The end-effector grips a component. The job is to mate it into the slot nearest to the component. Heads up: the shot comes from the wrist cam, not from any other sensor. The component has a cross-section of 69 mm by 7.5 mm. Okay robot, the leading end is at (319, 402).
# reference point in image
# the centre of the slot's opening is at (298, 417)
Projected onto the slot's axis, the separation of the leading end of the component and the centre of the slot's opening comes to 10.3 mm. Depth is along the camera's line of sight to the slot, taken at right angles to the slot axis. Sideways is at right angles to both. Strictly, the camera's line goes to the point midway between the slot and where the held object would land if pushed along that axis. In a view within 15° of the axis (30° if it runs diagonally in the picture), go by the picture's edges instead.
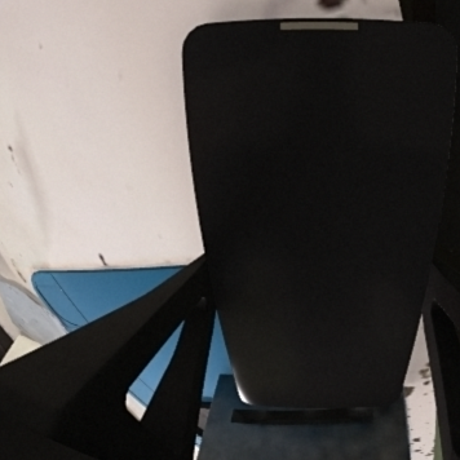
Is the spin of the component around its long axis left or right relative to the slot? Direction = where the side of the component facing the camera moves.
right
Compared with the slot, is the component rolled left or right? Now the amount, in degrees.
right, 4°
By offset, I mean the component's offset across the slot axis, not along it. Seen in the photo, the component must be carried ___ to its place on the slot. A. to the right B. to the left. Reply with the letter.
B
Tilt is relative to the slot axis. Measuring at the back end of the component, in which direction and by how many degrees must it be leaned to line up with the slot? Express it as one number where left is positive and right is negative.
+15°
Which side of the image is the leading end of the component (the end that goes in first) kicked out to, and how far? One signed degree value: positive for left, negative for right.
15°
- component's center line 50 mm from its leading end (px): (319, 329)
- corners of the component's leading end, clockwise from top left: (250, 392), (389, 393), (391, 406), (248, 405)
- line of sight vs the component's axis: 32°
